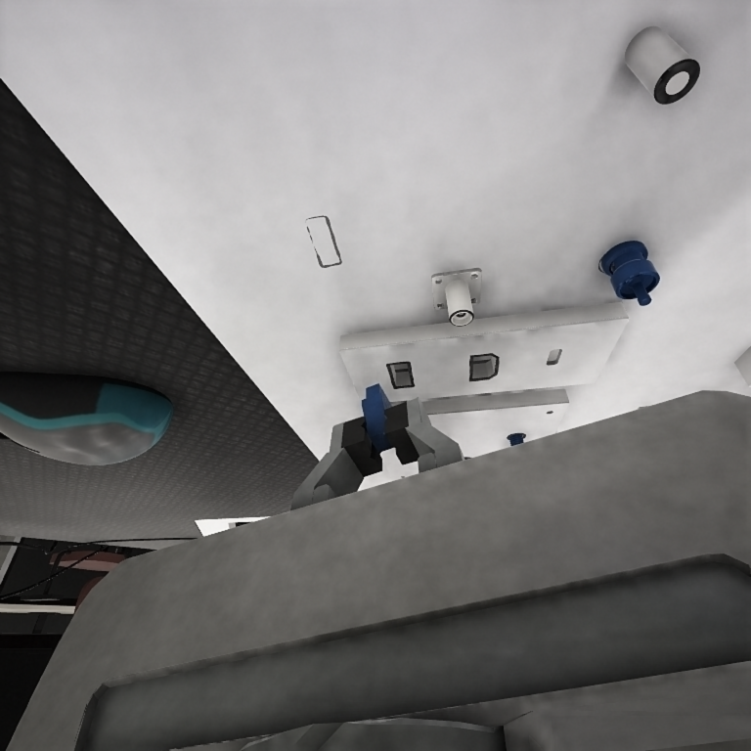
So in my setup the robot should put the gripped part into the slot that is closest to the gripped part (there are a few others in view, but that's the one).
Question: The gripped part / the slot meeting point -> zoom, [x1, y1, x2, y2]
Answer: [300, 350, 450, 500]
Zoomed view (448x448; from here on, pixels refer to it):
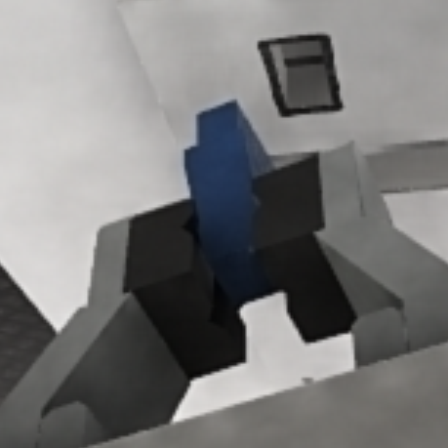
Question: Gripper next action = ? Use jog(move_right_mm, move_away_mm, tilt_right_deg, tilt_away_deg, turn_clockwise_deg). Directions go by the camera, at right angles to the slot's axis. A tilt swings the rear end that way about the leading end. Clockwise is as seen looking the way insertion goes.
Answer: jog(9.5, -0.2, -2, 21, 14)
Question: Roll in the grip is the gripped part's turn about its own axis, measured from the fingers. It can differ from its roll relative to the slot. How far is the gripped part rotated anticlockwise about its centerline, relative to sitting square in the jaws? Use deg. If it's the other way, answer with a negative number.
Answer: 1
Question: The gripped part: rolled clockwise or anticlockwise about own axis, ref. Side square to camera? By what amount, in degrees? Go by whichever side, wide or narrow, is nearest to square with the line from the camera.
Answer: Anticlockwise, 22 degrees
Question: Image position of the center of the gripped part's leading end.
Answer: [241, 149]
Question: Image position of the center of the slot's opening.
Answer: [302, 77]
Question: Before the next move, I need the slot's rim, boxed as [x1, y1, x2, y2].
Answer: [269, 39, 333, 111]
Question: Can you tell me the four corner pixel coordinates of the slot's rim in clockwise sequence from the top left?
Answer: [269, 45], [320, 39], [333, 107], [286, 111]
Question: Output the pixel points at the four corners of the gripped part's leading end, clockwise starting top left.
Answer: [196, 113], [235, 98], [285, 184], [247, 197]
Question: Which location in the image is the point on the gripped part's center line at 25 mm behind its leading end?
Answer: [249, 273]
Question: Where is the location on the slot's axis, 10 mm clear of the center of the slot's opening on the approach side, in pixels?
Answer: [305, 134]
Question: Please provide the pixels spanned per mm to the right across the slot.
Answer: 6.6
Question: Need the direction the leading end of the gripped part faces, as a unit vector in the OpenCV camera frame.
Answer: [-0.03, -0.60, 0.80]
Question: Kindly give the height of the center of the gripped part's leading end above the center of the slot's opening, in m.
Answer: 0.012 m
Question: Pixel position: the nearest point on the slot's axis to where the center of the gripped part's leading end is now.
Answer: [306, 147]
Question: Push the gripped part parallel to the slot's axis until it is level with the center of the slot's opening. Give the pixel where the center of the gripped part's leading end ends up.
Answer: [240, 80]
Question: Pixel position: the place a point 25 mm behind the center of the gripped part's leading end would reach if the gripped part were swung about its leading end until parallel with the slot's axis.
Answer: [244, 310]
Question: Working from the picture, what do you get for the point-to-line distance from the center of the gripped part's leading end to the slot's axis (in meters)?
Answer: 0.009 m
